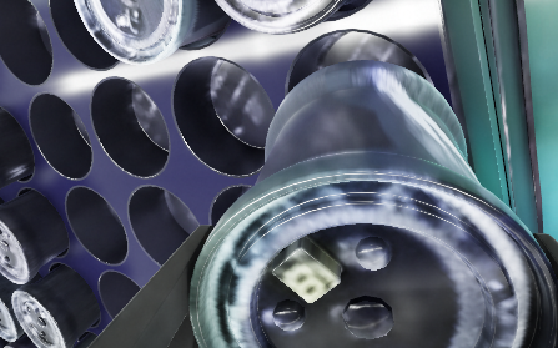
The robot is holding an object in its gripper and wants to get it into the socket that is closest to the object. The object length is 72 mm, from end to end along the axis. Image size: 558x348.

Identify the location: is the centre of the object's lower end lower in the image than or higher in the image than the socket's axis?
Lower

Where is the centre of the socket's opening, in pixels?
(355,106)

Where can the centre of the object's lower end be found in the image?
(363,148)

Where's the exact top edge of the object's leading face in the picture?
(366,58)

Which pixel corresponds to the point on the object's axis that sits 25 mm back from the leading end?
(364,187)

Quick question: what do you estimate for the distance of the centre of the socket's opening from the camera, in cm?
17.8 cm

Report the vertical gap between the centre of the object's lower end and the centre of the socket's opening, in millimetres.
35.5

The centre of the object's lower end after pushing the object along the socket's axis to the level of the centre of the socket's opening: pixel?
(387,113)
